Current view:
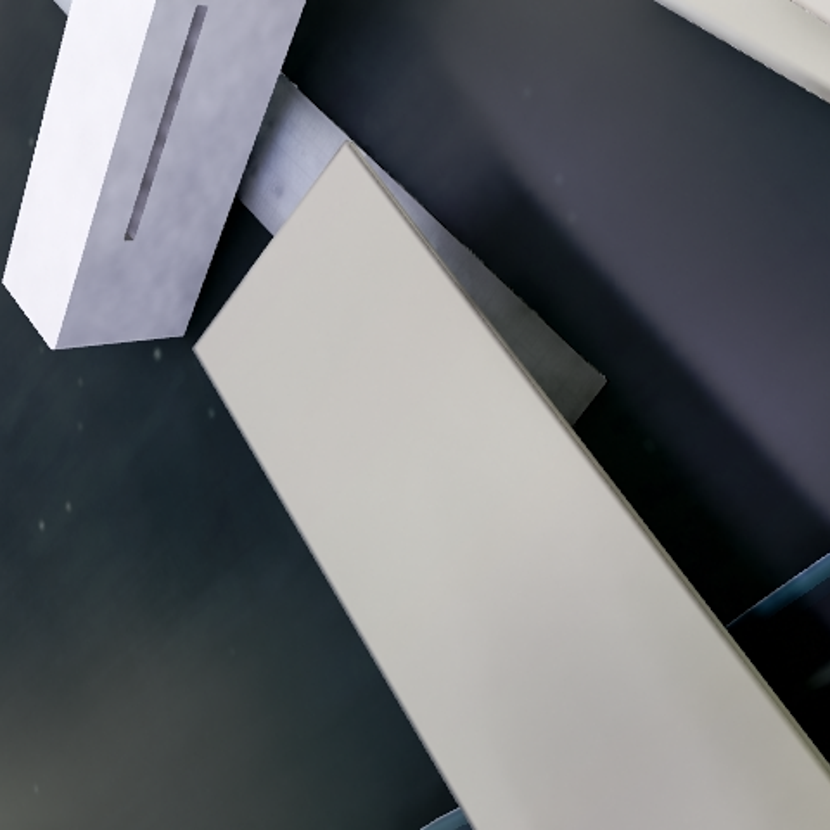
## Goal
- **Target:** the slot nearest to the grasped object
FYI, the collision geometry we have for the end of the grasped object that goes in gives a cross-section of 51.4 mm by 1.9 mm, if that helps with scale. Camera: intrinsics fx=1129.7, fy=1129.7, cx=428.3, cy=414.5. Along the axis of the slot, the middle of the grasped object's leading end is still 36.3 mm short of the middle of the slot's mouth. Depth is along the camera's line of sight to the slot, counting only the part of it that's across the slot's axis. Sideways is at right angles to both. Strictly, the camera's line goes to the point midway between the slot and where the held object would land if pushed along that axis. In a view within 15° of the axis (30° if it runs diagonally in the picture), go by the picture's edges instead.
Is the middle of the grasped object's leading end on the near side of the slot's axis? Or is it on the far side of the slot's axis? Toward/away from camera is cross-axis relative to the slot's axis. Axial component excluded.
Far side
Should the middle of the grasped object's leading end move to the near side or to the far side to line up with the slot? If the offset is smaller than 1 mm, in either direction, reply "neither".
Near side
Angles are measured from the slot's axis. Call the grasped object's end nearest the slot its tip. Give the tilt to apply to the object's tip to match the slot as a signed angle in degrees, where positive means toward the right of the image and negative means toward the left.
-7°
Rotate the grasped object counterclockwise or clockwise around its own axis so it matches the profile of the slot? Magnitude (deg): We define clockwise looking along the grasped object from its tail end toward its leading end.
13° counterclockwise
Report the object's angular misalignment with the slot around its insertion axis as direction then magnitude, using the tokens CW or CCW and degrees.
CW 13
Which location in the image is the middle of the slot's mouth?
(163, 130)
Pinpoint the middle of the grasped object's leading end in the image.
(268, 249)
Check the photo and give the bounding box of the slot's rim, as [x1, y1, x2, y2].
[123, 4, 208, 241]
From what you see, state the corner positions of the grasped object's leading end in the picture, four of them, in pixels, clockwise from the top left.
(345, 139), (352, 142), (199, 348), (191, 347)
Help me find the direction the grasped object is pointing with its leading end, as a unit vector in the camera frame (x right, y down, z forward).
[-0.51, -0.73, 0.46]
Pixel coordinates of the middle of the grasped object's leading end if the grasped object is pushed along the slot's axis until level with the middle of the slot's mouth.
(168, 143)
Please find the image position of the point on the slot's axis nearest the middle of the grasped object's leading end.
(263, 237)
